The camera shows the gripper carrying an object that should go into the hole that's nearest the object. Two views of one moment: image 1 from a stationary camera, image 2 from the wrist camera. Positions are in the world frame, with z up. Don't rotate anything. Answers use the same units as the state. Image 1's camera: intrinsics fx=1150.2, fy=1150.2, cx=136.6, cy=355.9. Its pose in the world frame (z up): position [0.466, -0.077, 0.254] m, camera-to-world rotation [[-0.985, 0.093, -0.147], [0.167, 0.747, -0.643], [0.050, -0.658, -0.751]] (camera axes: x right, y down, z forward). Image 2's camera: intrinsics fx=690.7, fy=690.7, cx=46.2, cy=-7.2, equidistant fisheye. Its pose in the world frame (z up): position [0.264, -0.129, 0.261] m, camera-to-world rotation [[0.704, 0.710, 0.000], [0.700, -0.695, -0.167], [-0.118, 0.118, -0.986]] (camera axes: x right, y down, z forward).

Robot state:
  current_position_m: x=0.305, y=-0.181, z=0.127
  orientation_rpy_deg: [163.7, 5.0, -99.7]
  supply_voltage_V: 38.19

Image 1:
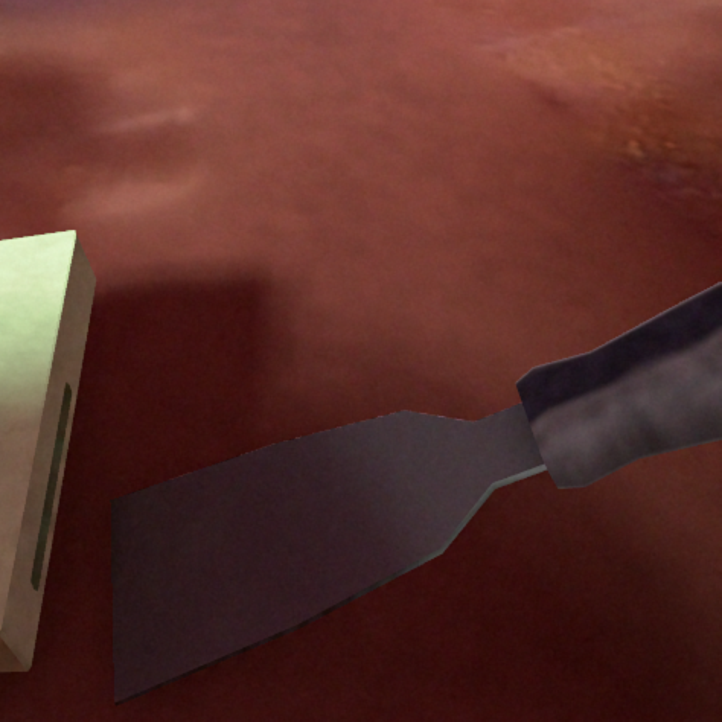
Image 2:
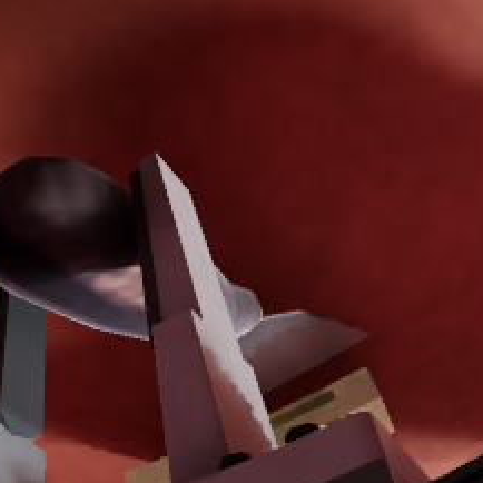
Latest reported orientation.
[163.7, 5.0, -99.7]

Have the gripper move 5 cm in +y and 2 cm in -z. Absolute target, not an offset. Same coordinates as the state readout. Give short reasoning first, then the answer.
Now at x=0.305, y=-0.181, z=0.127
Move by x=0.000, y=0.050, z=-0.020
x: 0.305 + 0.000 = 0.305
y: -0.181 + 0.050 = -0.131
z: 0.127 - 0.020 = 0.107
=> x=0.305, y=-0.131, z=0.107
